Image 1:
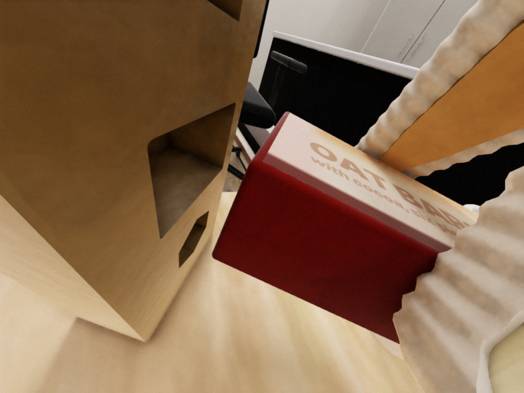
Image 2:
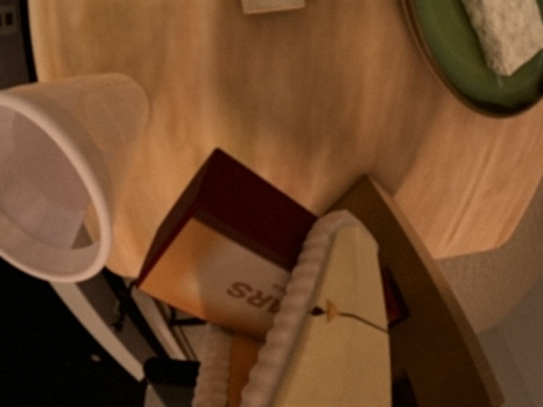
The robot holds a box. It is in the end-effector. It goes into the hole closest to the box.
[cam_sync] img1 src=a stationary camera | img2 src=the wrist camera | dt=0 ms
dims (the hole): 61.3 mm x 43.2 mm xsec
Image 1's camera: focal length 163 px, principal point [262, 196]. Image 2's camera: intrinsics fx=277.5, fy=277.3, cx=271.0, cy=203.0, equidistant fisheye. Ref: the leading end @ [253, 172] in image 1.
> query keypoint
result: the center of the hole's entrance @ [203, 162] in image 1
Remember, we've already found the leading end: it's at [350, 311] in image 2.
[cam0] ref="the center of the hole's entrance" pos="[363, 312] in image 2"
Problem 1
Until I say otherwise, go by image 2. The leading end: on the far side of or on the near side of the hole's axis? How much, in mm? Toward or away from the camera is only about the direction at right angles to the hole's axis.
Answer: 8.5 mm to the near side
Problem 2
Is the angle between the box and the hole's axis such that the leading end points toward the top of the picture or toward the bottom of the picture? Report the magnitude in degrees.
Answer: 3 degrees down
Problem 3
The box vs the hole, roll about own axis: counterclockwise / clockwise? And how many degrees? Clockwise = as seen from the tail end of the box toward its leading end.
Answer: 1 degree clockwise
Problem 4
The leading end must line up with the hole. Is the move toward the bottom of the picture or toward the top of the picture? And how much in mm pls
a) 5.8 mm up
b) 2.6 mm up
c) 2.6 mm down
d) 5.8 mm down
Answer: b
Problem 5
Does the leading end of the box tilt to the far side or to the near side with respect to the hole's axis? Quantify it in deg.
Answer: 2 degrees to the near side
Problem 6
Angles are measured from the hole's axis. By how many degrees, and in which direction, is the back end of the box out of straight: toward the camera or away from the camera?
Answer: 2°, away from the camera
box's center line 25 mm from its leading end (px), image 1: [305, 199]
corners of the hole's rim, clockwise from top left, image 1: [146, 141], [236, 101], [222, 168], [160, 240]
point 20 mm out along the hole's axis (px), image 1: [243, 179]
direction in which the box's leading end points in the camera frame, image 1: [-0.89, -0.44, -0.06]
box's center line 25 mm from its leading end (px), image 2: [323, 299]
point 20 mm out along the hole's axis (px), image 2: [346, 305]
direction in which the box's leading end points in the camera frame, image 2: [0.77, 0.51, 0.38]
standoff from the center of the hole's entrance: 23.7 mm
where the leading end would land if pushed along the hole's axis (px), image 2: [371, 319]
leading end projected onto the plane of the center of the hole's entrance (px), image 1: [200, 150]
